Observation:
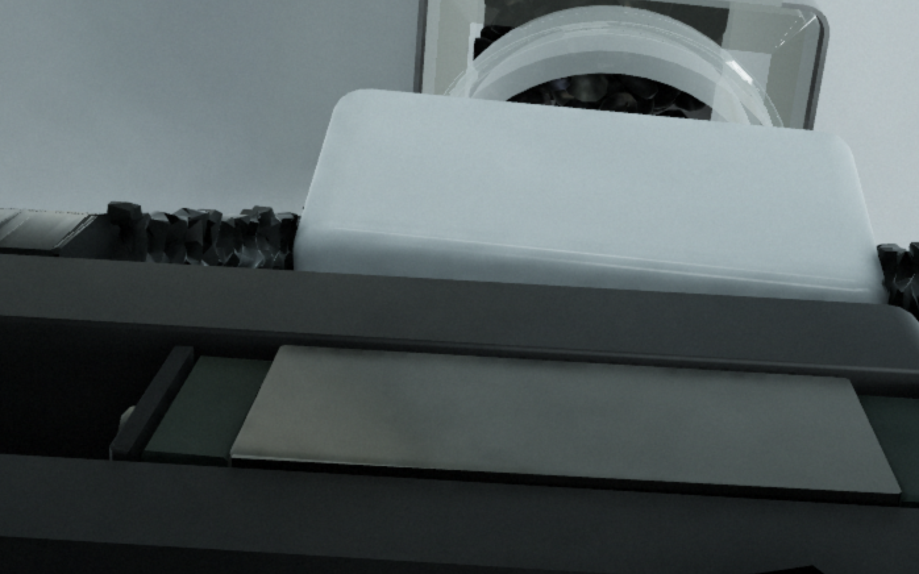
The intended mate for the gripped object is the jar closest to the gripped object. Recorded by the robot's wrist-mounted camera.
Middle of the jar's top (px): (602, 236)
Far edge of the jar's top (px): (596, 406)
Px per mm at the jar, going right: 7.5
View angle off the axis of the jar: 25°
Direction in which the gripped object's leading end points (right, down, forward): [0.06, -0.58, 0.81]
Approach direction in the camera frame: [0.08, -0.32, 0.94]
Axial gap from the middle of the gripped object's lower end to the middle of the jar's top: 12.1 mm
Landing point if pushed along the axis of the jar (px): (572, 256)
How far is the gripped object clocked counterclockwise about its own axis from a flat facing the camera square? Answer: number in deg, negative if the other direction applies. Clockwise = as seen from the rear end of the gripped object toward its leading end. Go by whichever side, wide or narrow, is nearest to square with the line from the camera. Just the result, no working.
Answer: -4
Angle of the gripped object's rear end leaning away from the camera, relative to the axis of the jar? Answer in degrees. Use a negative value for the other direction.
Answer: 17
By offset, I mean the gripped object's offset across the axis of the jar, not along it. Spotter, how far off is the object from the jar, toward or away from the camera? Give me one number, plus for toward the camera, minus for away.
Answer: -3.1 mm
